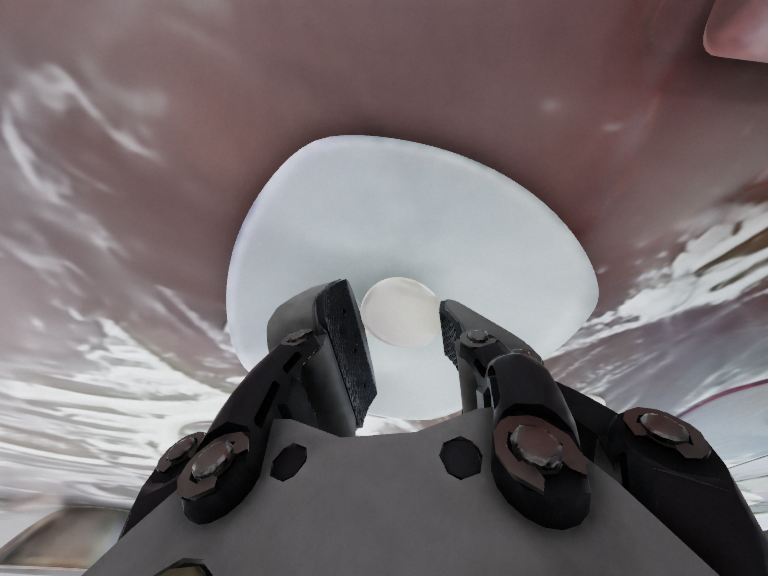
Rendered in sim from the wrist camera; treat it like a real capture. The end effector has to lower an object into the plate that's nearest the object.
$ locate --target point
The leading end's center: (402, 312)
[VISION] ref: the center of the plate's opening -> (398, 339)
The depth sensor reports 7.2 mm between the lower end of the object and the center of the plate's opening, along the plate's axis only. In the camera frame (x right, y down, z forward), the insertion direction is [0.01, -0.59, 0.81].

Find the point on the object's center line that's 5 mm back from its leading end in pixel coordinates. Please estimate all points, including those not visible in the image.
(402, 319)

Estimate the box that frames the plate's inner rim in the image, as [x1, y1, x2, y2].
[239, 174, 567, 412]

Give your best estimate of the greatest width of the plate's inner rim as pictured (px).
328

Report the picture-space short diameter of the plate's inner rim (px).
236

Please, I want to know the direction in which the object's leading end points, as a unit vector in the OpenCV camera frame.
[0.10, -0.56, 0.82]

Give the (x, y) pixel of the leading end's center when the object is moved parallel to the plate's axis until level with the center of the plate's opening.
(402, 303)

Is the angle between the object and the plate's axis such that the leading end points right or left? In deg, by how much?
5° right

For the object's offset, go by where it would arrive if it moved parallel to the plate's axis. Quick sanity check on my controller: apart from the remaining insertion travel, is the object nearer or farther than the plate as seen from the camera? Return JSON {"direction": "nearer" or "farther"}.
{"direction": "nearer"}

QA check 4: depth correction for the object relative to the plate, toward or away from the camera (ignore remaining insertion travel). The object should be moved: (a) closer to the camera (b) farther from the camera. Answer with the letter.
b

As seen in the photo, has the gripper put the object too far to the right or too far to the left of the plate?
It has put it too far to the right.

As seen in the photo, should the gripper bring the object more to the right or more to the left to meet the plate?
It should bring it more to the left.

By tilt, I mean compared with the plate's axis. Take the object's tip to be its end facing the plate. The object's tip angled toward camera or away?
away

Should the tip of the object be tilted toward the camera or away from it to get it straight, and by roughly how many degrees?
Toward the camera, 2°
